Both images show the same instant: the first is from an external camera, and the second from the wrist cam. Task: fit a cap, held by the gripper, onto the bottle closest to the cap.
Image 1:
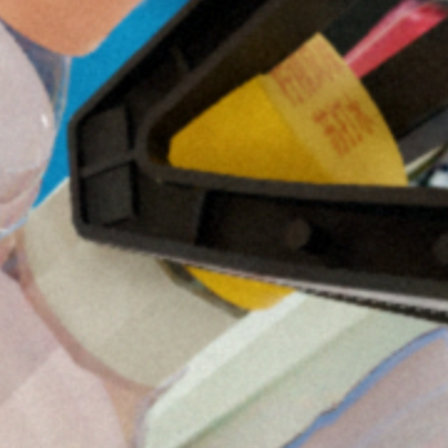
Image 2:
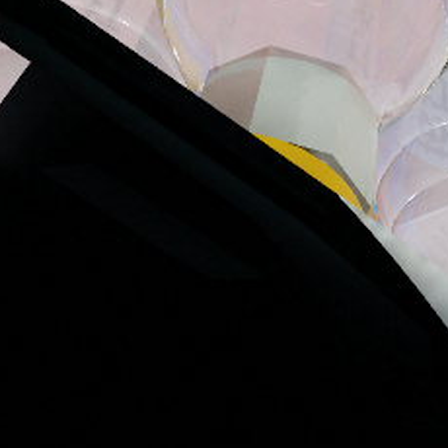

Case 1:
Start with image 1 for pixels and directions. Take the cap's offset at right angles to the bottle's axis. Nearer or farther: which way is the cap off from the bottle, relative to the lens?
Farther
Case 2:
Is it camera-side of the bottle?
No.
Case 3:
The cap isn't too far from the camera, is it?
Yes, it is.
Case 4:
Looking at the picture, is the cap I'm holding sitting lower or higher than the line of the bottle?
higher
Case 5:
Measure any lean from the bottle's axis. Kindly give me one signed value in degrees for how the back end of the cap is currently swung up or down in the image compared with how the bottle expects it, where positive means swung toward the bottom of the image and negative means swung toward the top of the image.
+6°
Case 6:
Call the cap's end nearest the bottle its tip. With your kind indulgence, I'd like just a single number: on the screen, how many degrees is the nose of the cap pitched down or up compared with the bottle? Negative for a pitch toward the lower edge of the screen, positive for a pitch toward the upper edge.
+6°
